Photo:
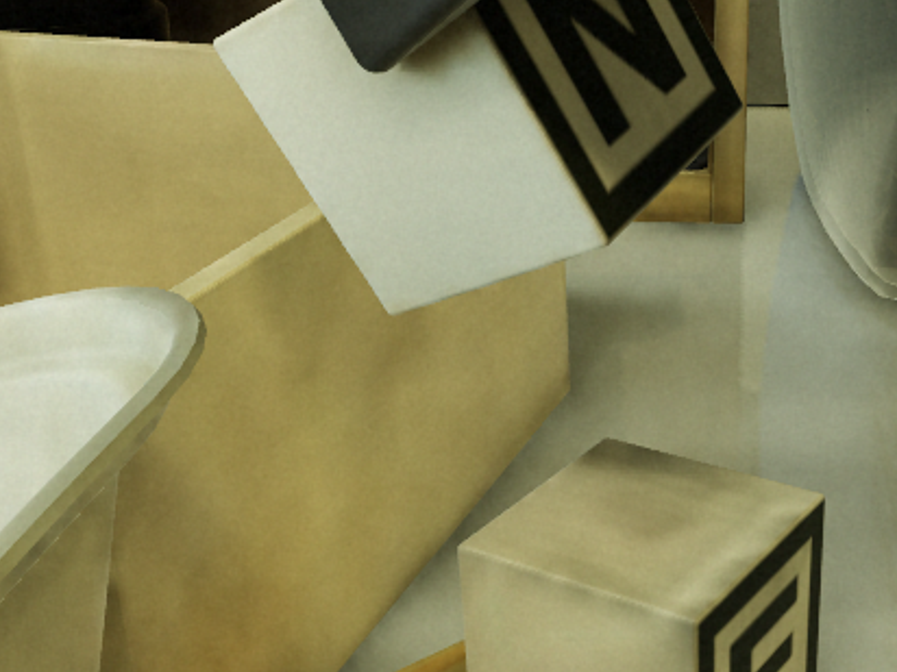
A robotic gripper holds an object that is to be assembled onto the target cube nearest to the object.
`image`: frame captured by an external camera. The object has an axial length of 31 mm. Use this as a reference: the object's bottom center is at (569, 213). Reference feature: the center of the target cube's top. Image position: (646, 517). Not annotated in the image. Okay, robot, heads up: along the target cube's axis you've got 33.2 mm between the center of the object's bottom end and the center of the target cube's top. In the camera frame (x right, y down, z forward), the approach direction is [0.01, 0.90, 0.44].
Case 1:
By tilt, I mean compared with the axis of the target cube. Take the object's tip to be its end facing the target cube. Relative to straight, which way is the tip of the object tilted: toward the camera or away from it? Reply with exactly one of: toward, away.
toward

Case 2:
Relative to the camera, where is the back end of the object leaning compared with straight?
Away from the camera

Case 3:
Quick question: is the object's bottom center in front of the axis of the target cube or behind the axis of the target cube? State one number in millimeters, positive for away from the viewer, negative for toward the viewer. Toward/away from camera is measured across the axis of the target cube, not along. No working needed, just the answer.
+3.2

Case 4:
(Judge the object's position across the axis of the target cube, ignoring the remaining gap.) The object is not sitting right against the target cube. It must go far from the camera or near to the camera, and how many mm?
Near to the camera, by 3.2 mm.

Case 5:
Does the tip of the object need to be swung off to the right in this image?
No.

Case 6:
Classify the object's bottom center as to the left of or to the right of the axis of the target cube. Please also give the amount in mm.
7.3 mm left

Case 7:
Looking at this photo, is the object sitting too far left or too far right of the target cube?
It's sitting too far left.
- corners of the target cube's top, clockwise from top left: (454, 542), (606, 432), (827, 493), (697, 624)
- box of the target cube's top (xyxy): [454, 432, 827, 624]
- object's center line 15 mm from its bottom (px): (492, 79)
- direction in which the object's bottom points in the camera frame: [0.47, 0.81, 0.34]
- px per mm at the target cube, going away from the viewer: 4.7
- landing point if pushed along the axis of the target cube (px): (578, 503)
